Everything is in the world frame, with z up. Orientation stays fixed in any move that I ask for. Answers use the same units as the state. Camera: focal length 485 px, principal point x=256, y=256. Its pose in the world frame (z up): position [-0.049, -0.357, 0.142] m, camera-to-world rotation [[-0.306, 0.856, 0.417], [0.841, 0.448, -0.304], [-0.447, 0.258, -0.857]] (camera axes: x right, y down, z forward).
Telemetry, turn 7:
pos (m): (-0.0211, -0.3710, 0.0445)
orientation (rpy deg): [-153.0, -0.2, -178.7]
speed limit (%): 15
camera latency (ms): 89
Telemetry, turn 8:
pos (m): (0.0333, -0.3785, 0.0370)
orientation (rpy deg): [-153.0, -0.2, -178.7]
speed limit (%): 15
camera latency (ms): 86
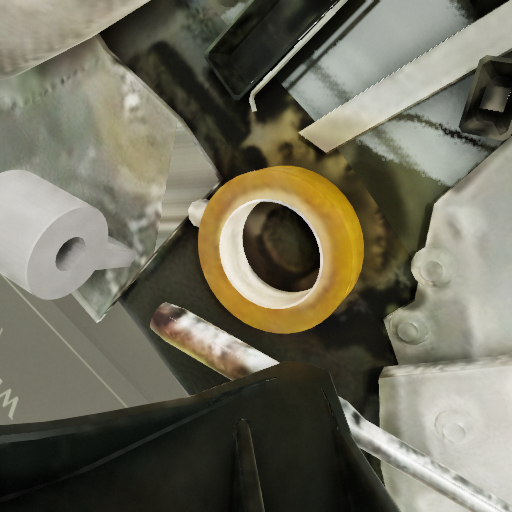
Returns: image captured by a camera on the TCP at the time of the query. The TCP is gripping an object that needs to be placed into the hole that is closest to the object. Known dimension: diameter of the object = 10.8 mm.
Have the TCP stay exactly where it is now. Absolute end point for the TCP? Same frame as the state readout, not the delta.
(0.0333, -0.3785, 0.0370)
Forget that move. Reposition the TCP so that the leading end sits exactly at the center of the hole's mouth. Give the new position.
(0.0296, -0.4135, 0.0390)
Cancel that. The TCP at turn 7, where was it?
(-0.0211, -0.3710, 0.0445)
